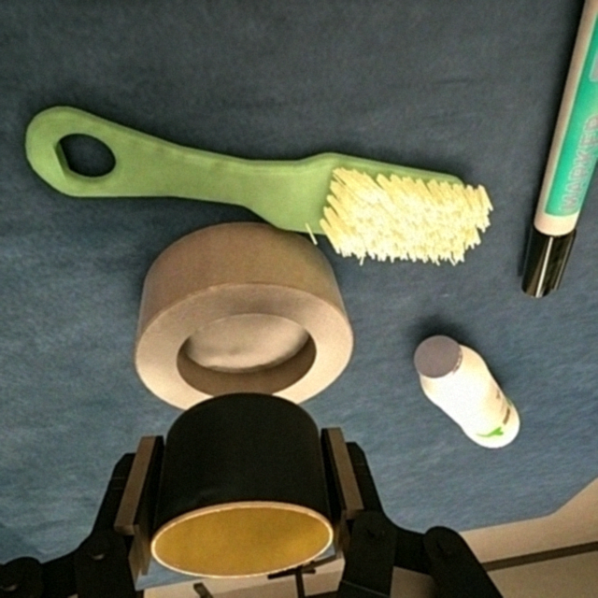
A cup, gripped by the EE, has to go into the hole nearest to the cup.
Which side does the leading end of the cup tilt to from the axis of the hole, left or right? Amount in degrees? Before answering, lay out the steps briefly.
Leading end at [244, 430]
30 mm back along its center line: [244, 509]
If it were straight, that would be at [250, 512]
The difference has a component of 5.4 px left
At about 3.01 px/mm, that's 5.4 / 3.01 = 1.8 mm
Its back end leans asin(1.8 / 30) = 3° that way, so its leading end points right
=> right, 3°

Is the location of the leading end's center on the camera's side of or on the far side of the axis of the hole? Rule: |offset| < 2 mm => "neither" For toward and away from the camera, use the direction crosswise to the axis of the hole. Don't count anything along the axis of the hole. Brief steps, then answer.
Leading end at [244, 430], hole at [248, 361]
Gap along the axis ≈ 29.9 mm
Pushed straight in, it lands at [239, 367]
Its miss has a component of 5.8 px away from the camera
Scale that way ≈ 1.38 px/mm
Offset = 5.8 / 1.38 = 4.2 mm
=> far side

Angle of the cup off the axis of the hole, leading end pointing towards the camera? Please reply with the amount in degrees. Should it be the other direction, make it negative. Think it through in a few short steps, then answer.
Leading end at [244, 430]
30 mm back along its center line: [244, 509]
If it were straight, that would be at [250, 512]
The difference has a component of 2.5 px towards the camera
At about 1.06 px/mm, that's 2.5 / 1.06 = 2.4 mm
Its back end leans asin(2.4 / 30) = 5° that way, so its leading end points away from the camera
=> -5
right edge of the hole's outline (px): [316, 354]
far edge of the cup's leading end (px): [247, 465]
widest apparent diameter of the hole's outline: 141 px
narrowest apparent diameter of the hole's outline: 84 px
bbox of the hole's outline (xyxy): [176, 313, 316, 399]
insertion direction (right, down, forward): [-0.15, -0.71, 0.69]
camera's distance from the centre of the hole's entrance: 18.8 cm
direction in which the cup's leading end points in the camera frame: [-0.10, -0.65, 0.75]
